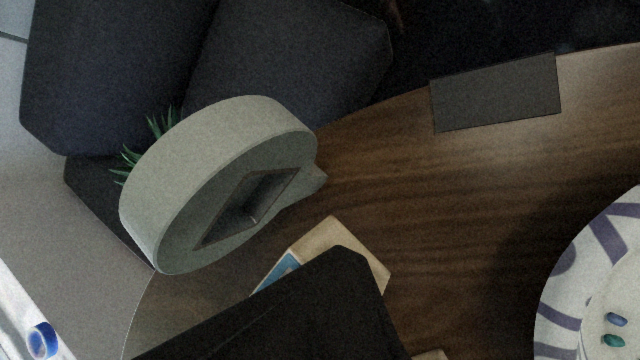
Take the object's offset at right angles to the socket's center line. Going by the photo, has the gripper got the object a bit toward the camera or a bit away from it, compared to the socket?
A bit away from the camera, 2.0 mm.

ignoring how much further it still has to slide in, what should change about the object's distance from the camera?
make it closer

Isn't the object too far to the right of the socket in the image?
No

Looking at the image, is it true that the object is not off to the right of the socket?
Yes

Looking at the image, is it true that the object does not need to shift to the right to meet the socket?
No
